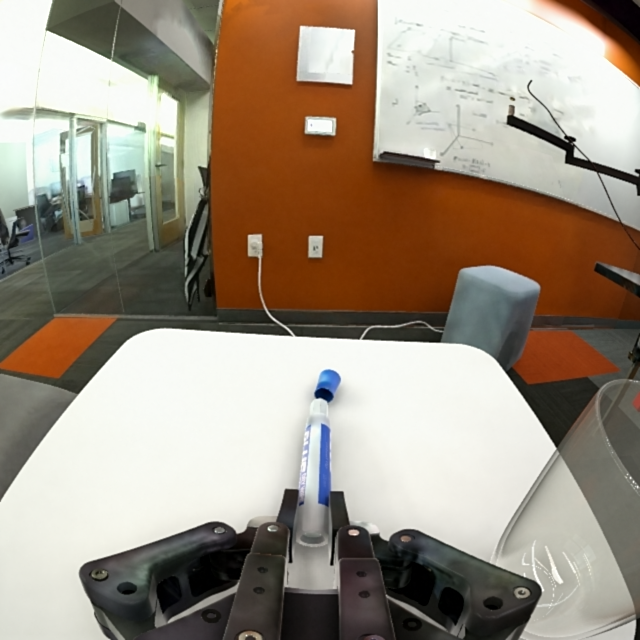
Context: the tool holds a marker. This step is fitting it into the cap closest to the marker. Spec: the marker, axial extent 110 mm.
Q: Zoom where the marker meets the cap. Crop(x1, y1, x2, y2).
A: crop(270, 370, 370, 470)
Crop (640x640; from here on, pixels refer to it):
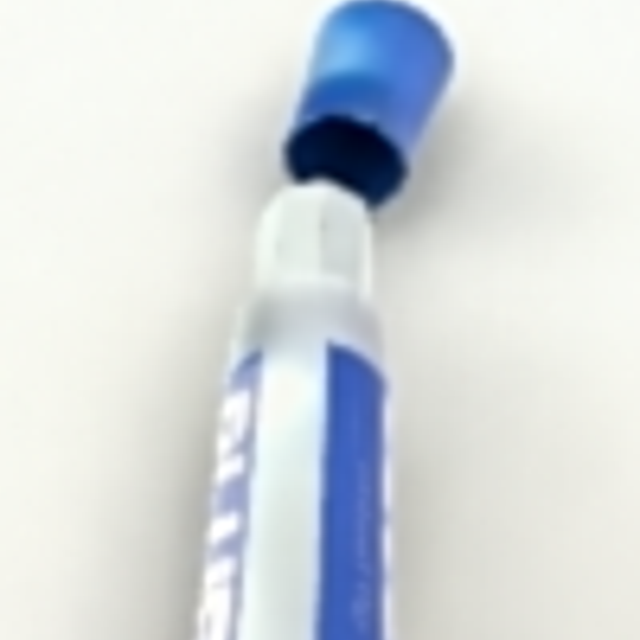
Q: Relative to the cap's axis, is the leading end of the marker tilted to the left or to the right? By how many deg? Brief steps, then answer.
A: Leading end at (316, 226)
50 mm back along its center line: (299, 532)
If it were straight, that would be at (193, 546)
The difference has a component of 93.7 px to the right
At about 10.48 px/mm, that's 93.7 / 10.48 = 8.9 mm
Its tail end leans asin(8.9 / 50) = 10° that way, so its leading end points to the left
Answer: Left, 10 degrees
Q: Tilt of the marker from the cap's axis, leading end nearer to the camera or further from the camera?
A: Further
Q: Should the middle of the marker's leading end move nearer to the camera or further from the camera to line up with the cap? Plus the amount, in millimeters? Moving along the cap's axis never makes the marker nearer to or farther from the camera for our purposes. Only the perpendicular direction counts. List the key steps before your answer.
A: Leading end at (316, 226), cap at (344, 161)
Gap along the axis ≈ 17.1 mm
Pushed straight in, it lands at (349, 138)
Its miss has a component of 24.0 px nearer to the camera
Scale that way ≈ 6.23 px/mm
Offset = 24.0 / 6.23 = 3.9 mm
Answer: Further, 3.9 mm
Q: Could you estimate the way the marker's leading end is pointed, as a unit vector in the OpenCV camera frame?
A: [0.03, -0.36, 0.93]
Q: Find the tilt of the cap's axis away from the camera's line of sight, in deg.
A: 40 degrees
